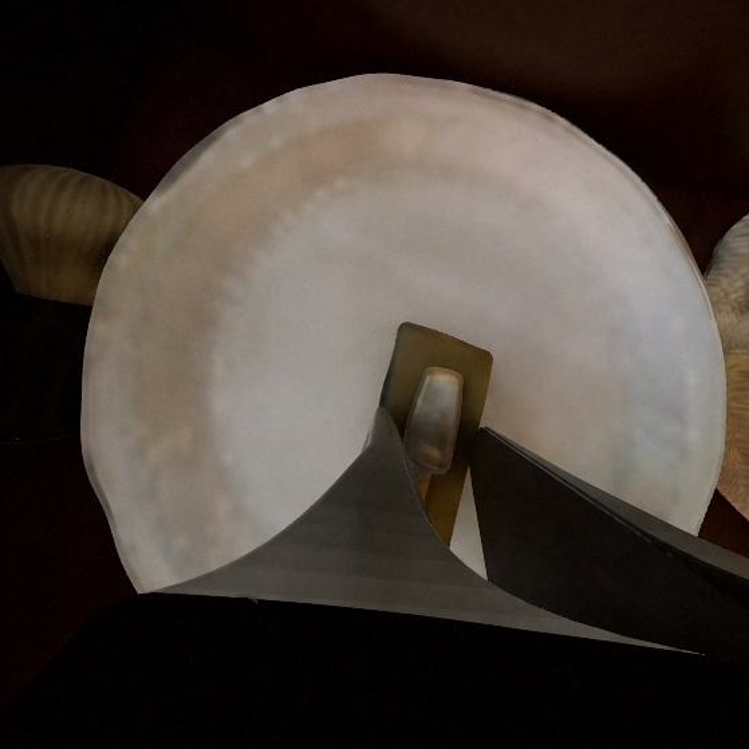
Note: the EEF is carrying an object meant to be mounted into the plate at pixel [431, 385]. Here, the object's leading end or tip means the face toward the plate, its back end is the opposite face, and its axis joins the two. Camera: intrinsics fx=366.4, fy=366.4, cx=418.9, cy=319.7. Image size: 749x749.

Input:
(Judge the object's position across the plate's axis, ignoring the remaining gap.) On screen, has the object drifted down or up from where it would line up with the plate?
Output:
Down
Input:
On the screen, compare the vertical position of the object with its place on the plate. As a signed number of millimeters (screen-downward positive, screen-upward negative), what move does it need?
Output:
-16 mm
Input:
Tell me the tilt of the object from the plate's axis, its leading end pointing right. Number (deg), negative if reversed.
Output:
-5
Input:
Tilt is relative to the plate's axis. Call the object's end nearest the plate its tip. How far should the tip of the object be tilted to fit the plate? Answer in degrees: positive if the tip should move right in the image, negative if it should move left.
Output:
+5°
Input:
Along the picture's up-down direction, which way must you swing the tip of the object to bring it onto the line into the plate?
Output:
Downward
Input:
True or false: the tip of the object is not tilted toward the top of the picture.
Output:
False
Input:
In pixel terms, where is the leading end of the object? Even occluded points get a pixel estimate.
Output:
[423, 442]
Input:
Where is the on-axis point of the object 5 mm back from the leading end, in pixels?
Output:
[426, 449]
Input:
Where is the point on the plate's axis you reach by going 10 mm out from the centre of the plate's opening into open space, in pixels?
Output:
[435, 387]
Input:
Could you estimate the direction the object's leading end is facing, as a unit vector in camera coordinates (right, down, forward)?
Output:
[-0.18, -0.06, 0.98]
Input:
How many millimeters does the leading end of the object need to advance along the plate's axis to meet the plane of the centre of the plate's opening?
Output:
Hard to tell from nearly end-on: about 22 to 37 mm. A side view would settle it.
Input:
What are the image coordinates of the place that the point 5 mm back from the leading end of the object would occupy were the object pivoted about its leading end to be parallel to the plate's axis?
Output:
[424, 446]
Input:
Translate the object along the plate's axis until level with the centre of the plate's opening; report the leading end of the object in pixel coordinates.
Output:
[415, 428]
